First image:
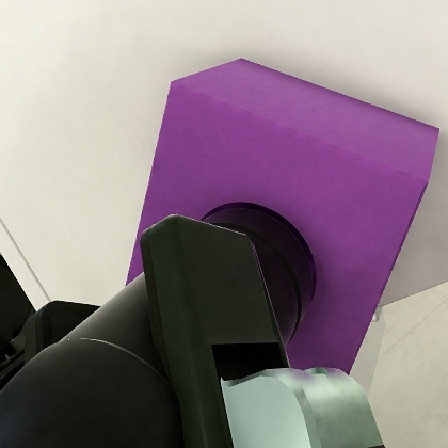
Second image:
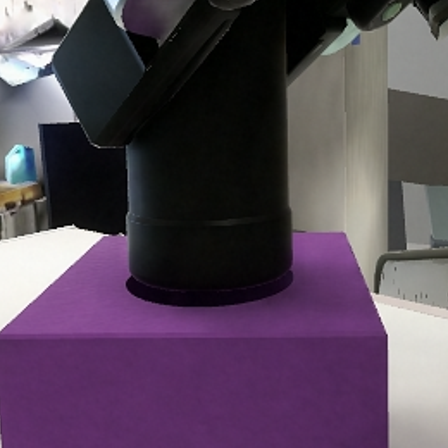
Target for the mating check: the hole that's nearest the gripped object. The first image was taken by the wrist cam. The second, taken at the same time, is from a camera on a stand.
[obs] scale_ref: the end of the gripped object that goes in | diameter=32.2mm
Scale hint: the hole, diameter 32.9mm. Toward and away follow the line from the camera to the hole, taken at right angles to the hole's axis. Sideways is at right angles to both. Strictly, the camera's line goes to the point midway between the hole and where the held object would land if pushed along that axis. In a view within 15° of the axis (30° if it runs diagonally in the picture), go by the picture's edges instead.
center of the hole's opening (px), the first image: [250, 266]
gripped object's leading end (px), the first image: [249, 270]
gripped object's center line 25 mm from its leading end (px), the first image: [204, 325]
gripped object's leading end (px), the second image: [211, 272]
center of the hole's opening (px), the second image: [210, 277]
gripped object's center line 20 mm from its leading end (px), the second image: [208, 170]
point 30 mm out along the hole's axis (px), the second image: [203, 124]
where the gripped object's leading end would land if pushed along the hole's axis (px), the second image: [211, 278]
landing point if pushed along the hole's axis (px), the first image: [250, 267]

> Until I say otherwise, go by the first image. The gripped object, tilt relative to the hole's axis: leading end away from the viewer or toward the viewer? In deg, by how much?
away, 3 degrees

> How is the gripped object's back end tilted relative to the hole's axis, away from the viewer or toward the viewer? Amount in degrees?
toward, 3 degrees
